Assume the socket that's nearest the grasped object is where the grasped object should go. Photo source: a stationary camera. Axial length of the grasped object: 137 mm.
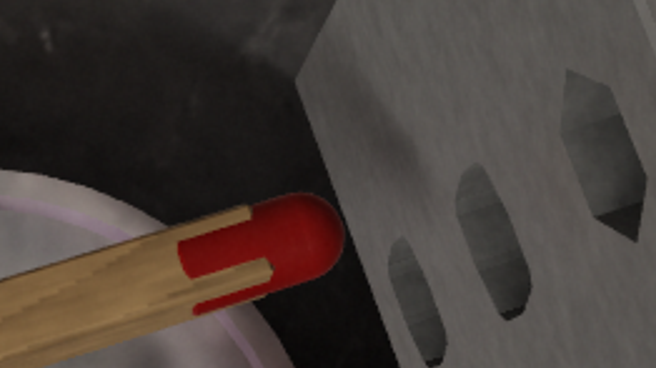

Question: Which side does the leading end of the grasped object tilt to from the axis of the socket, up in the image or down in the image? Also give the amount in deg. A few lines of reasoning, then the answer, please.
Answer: Leading end at [341, 223]
20 mm back along its center line: [105, 297]
If it were straight, that would be at [107, 299]
The difference has a component of 2.8 px up in the image
At about 12.66 px/mm, that's 2.8 / 12.66 = 0.2 mm
Its tail end leans asin(0.2 / 20) = 1° that way, so its leading end points down in the image
Answer: down, 1 deg
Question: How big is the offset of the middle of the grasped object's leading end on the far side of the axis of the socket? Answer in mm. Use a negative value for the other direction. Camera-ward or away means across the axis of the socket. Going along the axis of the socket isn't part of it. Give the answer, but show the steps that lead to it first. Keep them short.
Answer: Leading end at [341, 223], socket at [491, 242]
Gap along the axis ≈ 10.6 mm
Pushed straight in, it lands at [461, 185]
Its miss has a component of 10.6 px away from the camera
Scale that way ≈ 3.86 px/mm
Offset = 10.6 / 3.86 = 2.7 mm
Answer: 2.7
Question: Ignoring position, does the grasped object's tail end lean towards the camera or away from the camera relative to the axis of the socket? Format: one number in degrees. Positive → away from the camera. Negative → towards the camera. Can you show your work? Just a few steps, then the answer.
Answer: If it were straight, the grasped object would be seen about 76° from end-on
It's seen about 77° from end-on
Its tail end leans 77 - 76 = 1° away from the camera, so its leading end points towards the camera
Answer: 1
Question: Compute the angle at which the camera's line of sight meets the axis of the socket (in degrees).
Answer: 72 deg
